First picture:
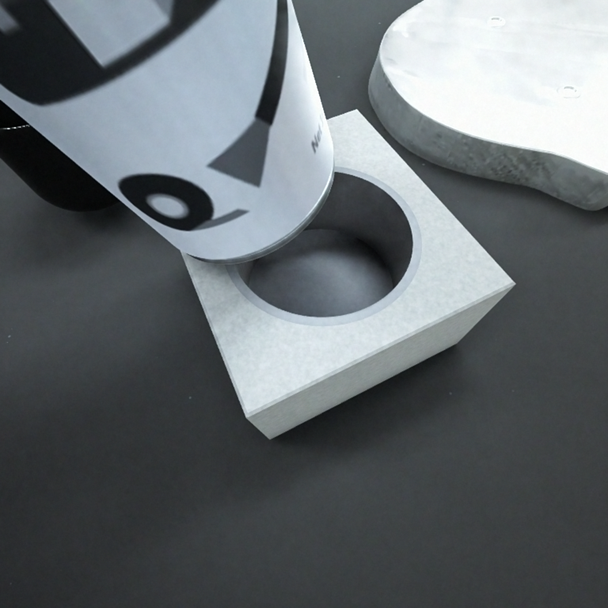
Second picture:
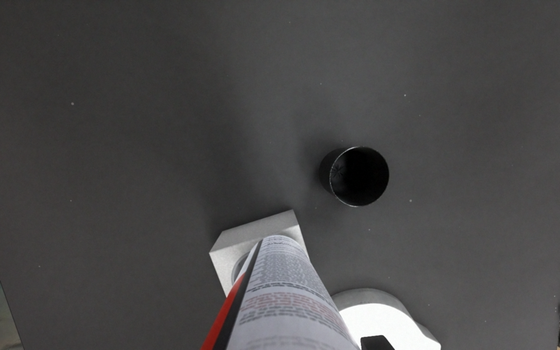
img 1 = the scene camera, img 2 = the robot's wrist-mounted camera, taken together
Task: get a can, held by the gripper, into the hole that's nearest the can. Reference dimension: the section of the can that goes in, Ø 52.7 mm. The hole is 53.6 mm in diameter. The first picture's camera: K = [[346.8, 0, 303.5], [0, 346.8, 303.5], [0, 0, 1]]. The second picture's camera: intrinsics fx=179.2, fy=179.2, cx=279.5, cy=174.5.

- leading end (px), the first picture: [246, 185]
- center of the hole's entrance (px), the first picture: [320, 235]
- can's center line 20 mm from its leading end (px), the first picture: [208, 127]
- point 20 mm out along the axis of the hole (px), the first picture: [321, 183]
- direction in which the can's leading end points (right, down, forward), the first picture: [0.30, 0.38, 0.88]
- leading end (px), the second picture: [277, 265]
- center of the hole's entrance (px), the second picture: [262, 278]
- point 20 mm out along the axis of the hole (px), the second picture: [261, 294]
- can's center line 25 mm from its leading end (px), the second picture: [277, 277]
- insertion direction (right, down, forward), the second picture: [-0.05, -0.13, 0.99]
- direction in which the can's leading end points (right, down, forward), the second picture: [-0.02, 0.15, 0.99]
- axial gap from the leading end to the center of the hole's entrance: 10.5 mm
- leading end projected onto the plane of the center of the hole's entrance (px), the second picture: [276, 258]
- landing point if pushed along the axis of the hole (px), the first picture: [252, 210]

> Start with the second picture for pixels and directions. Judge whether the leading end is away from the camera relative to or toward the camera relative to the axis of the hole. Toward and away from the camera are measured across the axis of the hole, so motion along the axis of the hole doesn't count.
toward

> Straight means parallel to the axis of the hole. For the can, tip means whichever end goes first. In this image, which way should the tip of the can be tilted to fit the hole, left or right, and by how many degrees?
Left, 2 degrees

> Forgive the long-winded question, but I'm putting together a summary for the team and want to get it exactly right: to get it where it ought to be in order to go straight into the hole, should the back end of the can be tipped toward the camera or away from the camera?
Away

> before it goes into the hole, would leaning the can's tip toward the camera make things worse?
no

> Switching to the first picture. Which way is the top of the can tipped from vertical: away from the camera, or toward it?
toward

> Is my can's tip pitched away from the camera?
Yes.

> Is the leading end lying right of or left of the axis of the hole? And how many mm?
19.7 mm left

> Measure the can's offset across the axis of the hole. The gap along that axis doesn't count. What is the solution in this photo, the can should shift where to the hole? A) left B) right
B
